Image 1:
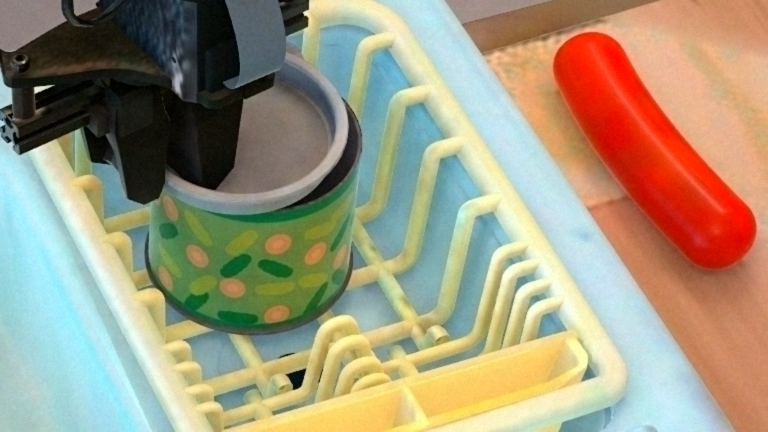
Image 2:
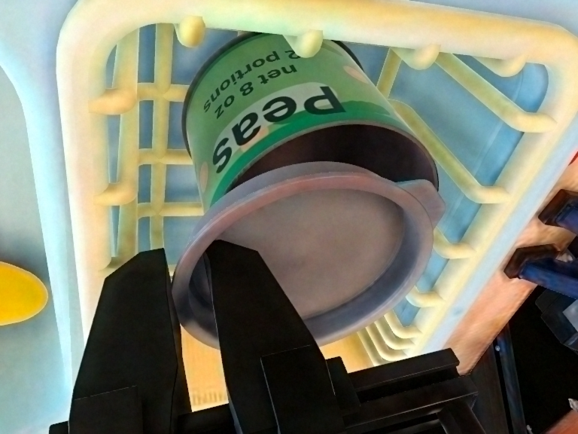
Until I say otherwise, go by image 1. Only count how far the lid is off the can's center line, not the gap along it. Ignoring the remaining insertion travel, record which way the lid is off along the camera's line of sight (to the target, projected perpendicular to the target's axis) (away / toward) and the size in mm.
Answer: Toward, 8 mm

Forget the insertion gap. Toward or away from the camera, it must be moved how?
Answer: Away from the camera

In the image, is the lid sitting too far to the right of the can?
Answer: No
